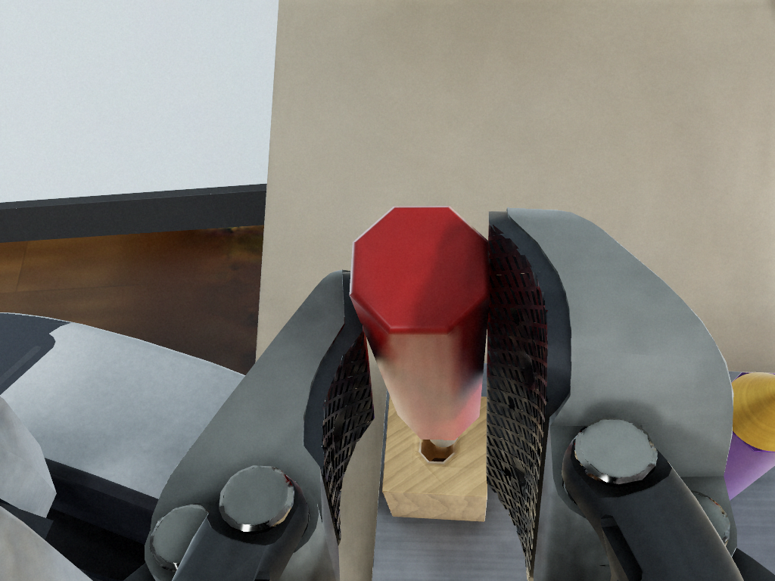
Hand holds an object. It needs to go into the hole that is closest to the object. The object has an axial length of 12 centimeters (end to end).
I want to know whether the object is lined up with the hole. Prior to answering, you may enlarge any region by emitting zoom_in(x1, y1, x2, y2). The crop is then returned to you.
zoom_in(390, 350, 540, 500)
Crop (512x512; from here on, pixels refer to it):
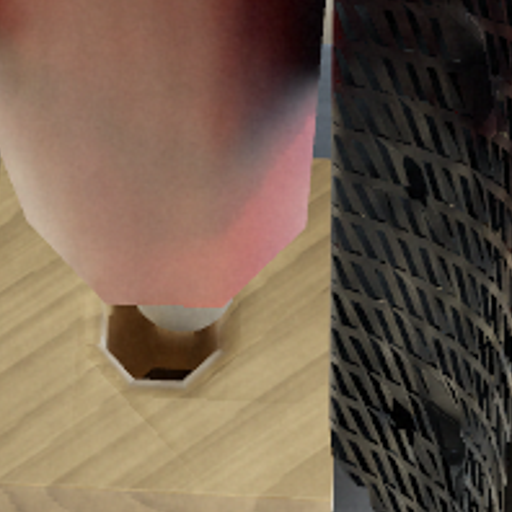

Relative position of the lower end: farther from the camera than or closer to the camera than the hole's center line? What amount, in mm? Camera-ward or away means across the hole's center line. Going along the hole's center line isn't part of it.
closer, 2.6 mm

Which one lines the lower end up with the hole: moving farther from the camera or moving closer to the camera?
farther

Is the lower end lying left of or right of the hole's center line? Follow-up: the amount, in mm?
right, 2.2 mm

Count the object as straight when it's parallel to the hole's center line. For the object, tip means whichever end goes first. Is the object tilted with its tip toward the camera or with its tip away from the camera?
It's tilted 7° with its tip away from the camera.
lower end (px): [183, 279]
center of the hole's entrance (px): [159, 316]
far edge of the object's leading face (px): [177, 226]
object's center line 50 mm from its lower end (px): [162, 135]
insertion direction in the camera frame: [0.09, 0.47, 0.88]
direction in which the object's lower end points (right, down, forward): [0.09, 0.35, 0.93]
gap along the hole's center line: 17.8 mm
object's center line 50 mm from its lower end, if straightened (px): [161, 36]
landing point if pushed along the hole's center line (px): [188, 343]
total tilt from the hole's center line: 7°
